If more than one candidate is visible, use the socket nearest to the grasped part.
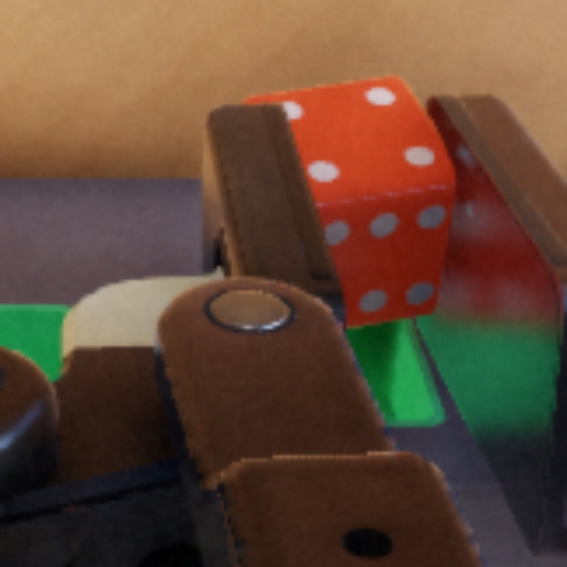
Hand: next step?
Swing the grasped part's back end 8° away from the viewer, pivoting on its leading end. Twist it 12° clockwise, as seen from its back end. Shift the grasped part 3.3 mm toward the viewer. Then push it straight in.
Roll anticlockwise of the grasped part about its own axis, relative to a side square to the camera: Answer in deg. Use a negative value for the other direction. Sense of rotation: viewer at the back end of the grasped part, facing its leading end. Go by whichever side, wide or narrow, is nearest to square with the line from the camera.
26
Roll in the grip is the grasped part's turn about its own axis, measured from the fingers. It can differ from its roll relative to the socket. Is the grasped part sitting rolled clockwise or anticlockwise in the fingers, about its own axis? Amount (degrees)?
Anticlockwise, 11°
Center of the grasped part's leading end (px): (335, 272)
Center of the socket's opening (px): (326, 362)
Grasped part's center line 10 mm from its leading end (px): (346, 183)
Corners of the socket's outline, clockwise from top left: (223, 309), (399, 309), (438, 420), (247, 420)
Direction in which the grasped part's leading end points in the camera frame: [0.02, 0.82, 0.58]
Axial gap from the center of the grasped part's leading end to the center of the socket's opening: 7.2 mm
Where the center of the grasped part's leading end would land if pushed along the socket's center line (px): (327, 340)
